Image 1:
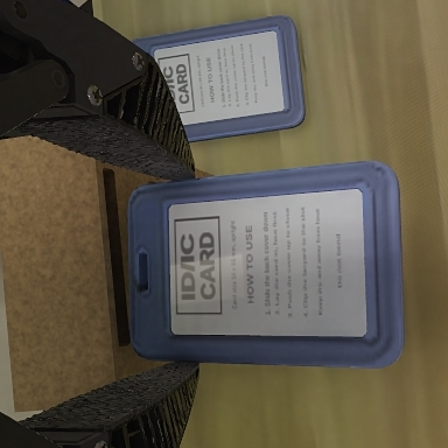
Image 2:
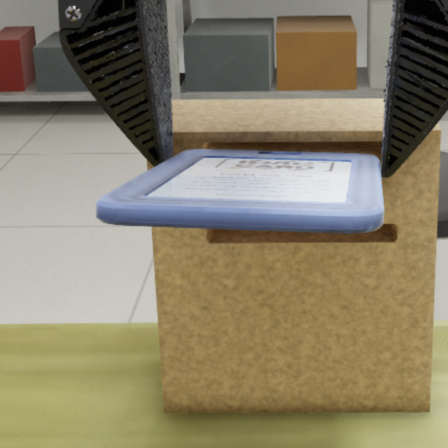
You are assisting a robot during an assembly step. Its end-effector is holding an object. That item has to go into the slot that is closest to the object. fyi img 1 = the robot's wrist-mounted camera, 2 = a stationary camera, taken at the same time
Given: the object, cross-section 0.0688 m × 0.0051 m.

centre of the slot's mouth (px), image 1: (116, 257)
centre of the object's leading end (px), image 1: (132, 272)
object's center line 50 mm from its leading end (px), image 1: (241, 268)
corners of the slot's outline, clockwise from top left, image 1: (102, 166), (114, 170), (130, 345), (119, 348)
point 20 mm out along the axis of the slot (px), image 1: (164, 251)
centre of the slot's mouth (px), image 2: (301, 151)
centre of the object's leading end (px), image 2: (281, 157)
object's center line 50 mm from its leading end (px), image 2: (264, 179)
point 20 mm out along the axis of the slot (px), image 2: (300, 171)
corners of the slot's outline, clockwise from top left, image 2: (202, 142), (399, 141), (399, 160), (202, 162)
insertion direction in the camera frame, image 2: [0.00, -0.30, 0.95]
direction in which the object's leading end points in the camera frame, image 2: [0.07, -0.09, 0.99]
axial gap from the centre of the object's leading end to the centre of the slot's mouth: 6 mm
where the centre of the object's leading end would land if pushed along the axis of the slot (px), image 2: (282, 152)
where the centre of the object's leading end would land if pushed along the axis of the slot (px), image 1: (118, 274)

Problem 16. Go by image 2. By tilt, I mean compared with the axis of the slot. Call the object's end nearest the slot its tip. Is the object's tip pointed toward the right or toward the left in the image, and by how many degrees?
Toward the right, 5°

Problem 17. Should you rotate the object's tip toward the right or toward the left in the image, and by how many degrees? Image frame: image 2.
Toward the left, 5°

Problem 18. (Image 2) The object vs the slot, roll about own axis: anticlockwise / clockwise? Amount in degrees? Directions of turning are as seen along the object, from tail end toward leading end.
clockwise, 1 degree

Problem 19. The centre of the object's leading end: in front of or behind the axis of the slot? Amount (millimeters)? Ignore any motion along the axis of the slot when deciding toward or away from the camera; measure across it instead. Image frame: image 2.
behind, 1 mm

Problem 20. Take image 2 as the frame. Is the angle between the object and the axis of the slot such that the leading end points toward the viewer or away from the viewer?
away

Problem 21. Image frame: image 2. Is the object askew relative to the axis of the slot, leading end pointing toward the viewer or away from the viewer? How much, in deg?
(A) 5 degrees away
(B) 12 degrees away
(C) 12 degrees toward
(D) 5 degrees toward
B
